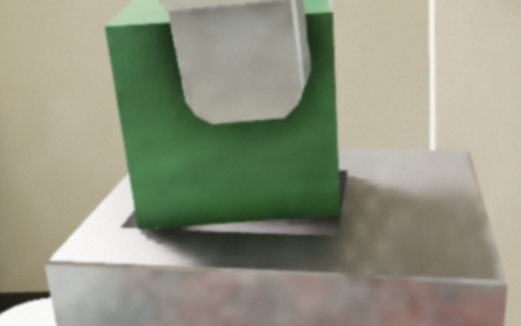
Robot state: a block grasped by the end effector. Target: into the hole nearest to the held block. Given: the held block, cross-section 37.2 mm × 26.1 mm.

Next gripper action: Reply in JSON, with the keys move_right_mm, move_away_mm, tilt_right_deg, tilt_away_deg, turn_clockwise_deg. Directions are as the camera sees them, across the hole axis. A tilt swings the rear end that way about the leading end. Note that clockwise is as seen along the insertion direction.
{"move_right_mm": 0.2, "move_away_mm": -0.2, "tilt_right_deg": 2, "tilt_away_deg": 1, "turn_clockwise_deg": 10}
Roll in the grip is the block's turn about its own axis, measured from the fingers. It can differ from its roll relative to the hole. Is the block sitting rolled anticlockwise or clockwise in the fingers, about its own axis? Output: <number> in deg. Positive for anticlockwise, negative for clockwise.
+10
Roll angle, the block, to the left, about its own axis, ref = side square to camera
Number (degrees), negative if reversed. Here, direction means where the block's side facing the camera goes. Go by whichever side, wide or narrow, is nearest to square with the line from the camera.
+4
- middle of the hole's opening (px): (243, 196)
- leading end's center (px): (241, 191)
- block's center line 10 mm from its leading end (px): (237, 145)
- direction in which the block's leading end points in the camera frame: [0.05, 0.93, 0.37]
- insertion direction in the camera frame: [0.03, 0.93, 0.36]
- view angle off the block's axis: 65°
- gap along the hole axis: 1.1 mm
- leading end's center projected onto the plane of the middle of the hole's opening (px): (242, 196)
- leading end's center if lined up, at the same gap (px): (242, 191)
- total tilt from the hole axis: 2°
